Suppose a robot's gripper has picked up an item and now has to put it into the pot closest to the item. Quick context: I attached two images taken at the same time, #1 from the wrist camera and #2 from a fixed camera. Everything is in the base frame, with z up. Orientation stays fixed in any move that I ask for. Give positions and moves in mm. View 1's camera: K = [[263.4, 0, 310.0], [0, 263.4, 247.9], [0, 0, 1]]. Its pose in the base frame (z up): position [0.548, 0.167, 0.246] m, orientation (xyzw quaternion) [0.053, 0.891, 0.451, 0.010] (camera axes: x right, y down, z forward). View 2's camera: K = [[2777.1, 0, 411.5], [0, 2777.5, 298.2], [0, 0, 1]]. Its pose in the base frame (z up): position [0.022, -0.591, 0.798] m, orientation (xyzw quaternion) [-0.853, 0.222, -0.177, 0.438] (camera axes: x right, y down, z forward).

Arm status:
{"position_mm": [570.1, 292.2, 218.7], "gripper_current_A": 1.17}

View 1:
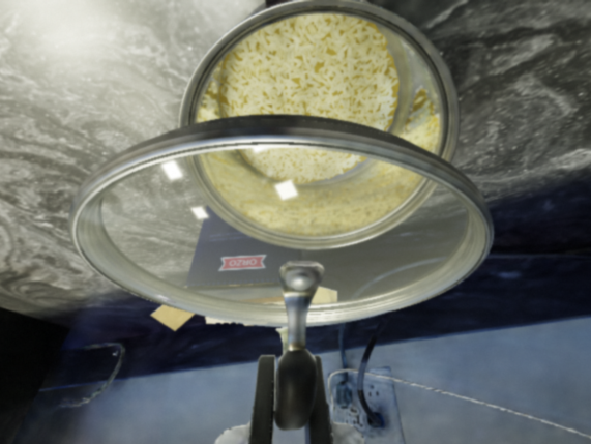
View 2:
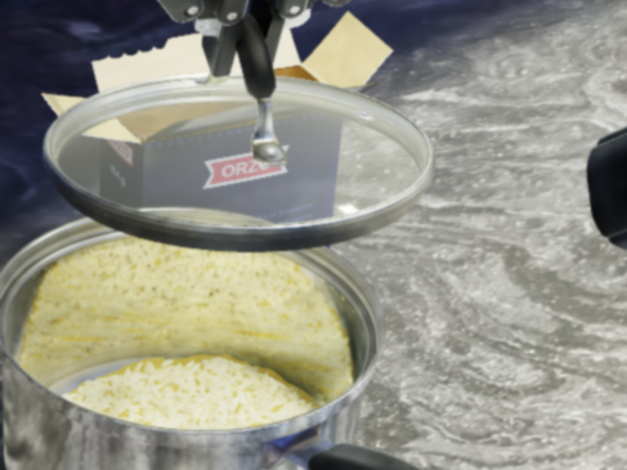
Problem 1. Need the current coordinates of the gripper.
[570.1, 292.2, 218.7]
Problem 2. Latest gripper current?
1.17 A
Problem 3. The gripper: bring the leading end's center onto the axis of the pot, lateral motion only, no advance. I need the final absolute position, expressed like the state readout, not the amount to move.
[553.2, 297.1, 218.7]
